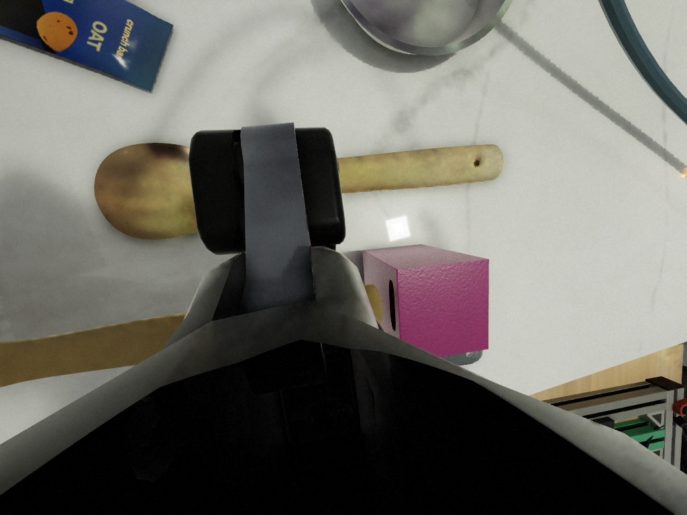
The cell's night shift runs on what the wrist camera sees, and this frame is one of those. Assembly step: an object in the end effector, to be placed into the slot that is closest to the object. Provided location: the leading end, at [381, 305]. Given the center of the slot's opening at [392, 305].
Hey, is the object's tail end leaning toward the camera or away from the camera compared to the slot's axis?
away

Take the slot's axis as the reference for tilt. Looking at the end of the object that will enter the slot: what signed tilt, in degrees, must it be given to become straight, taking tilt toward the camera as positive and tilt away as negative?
-2°

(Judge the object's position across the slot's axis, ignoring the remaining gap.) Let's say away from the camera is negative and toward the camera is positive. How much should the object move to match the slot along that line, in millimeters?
+3.3 mm

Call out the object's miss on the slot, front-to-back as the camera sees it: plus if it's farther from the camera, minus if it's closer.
+3.3 mm

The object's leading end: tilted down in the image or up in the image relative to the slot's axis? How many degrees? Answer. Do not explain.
up, 1°

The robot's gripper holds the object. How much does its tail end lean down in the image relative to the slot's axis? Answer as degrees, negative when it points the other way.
1
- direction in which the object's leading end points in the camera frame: [0.99, -0.13, 0.09]
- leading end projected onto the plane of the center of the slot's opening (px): [390, 304]
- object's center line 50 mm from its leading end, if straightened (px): [287, 317]
